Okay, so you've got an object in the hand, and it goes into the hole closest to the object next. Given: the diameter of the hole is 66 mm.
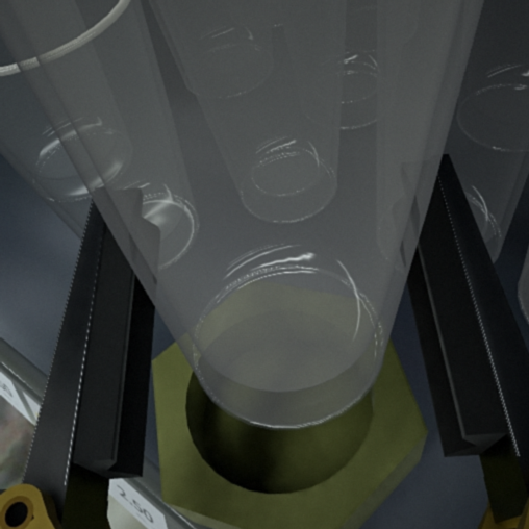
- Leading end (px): [287, 340]
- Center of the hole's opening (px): [277, 392]
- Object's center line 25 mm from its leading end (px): [281, 294]
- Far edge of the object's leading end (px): [263, 271]
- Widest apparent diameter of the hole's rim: 191 px
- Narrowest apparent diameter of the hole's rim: 180 px
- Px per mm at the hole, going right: 2.9
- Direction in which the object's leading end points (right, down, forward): [0.10, 0.65, 0.76]
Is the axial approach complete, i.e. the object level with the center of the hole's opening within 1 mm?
No
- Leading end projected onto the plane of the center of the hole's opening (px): [294, 367]
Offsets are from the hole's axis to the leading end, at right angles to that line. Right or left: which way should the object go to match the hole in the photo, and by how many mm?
Left, 8.4 mm
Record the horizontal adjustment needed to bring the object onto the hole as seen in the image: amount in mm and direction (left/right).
8.4 mm left
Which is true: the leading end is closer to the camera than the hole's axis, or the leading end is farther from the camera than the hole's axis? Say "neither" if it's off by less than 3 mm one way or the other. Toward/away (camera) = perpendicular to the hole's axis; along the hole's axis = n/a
Farther
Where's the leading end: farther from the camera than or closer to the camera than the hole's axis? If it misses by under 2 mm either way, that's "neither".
Farther
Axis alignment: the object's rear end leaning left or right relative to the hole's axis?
Right
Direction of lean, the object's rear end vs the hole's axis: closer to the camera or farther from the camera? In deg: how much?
4° farther
